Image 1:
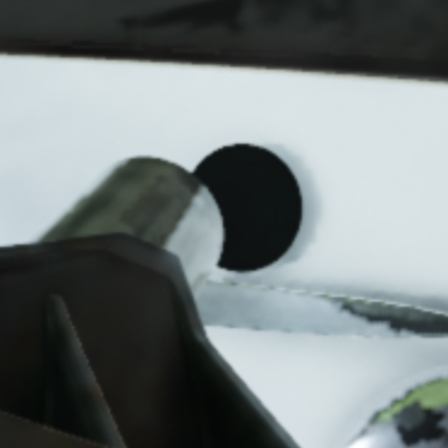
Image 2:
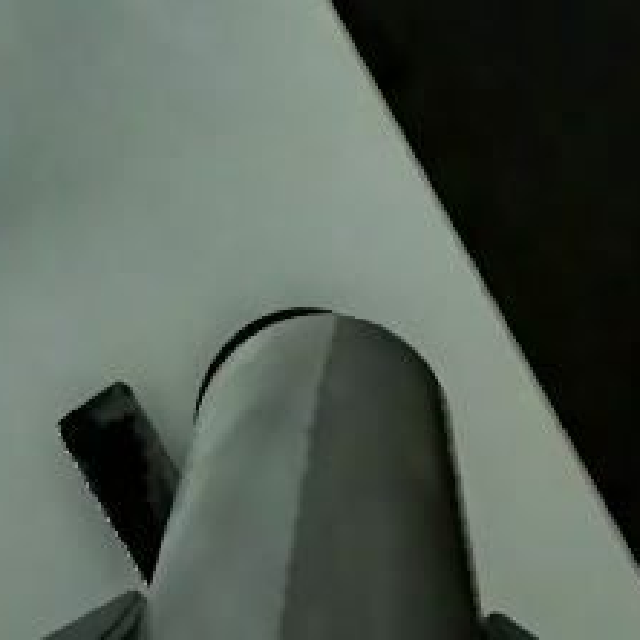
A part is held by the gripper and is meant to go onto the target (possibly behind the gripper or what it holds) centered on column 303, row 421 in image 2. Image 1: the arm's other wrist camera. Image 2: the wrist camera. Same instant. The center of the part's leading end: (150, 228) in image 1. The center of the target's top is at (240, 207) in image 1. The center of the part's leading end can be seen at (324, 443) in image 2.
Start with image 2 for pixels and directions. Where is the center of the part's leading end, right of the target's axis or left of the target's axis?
left

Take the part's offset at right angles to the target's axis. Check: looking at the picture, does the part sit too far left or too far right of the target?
Too far left

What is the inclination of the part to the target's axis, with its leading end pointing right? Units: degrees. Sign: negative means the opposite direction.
11

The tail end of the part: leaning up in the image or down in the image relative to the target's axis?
down

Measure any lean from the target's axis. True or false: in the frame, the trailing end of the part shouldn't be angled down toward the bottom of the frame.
True
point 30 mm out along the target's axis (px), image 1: (189, 209)
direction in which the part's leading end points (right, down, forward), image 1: [0.18, -0.34, 0.92]
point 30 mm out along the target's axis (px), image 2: (341, 435)
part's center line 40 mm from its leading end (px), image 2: (315, 615)
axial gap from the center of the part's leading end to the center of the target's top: 44 mm
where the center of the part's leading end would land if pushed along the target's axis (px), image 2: (272, 421)
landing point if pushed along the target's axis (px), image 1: (229, 222)

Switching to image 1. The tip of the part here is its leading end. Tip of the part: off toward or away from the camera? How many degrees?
Away, 8°

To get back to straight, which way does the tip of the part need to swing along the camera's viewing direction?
Toward the camera
